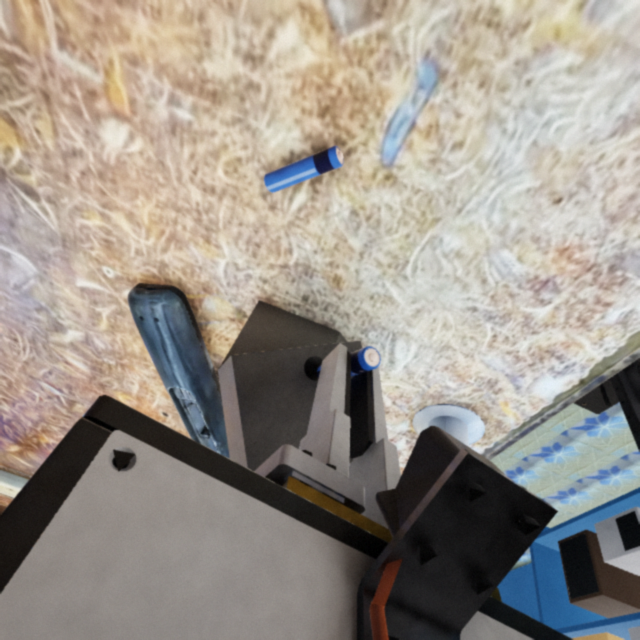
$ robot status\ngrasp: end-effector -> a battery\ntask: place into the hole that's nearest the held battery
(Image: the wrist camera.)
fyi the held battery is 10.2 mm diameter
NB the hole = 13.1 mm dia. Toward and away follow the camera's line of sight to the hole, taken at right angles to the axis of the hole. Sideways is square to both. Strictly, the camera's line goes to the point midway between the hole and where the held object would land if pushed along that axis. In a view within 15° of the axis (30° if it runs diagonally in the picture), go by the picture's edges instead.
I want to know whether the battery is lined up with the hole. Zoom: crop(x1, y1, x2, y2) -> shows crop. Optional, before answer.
crop(270, 320, 370, 420)
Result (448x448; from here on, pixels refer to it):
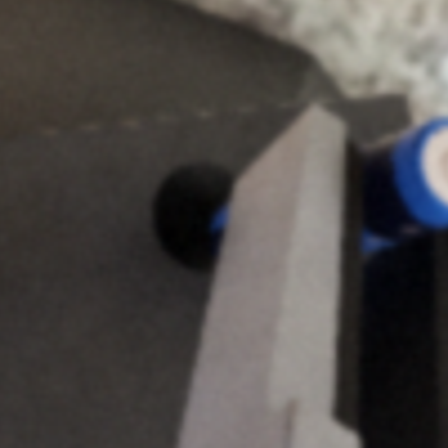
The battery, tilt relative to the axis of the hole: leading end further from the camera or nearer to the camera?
Nearer
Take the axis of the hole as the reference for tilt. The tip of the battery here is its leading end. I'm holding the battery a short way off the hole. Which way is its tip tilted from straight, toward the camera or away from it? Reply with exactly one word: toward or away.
toward
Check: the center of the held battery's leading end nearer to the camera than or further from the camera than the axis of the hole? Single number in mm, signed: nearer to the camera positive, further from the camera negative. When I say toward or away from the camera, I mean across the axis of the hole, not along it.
-1.2
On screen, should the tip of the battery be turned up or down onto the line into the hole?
down
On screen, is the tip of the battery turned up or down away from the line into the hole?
up
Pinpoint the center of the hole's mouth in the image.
[204, 217]
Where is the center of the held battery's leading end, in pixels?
[245, 243]
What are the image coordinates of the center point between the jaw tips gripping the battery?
[361, 206]
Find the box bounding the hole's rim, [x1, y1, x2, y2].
[152, 162, 255, 273]
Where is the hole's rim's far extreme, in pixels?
[249, 195]
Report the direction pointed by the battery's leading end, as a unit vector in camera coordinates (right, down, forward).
[-0.48, 0.29, 0.83]
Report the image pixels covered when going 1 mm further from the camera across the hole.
7.7
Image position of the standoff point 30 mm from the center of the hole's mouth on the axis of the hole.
[318, 159]
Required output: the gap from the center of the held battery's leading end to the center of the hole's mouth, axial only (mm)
4.1
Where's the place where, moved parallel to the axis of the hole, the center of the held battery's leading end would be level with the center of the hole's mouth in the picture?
[230, 250]
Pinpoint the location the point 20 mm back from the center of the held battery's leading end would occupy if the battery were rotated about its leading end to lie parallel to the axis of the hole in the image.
[322, 208]
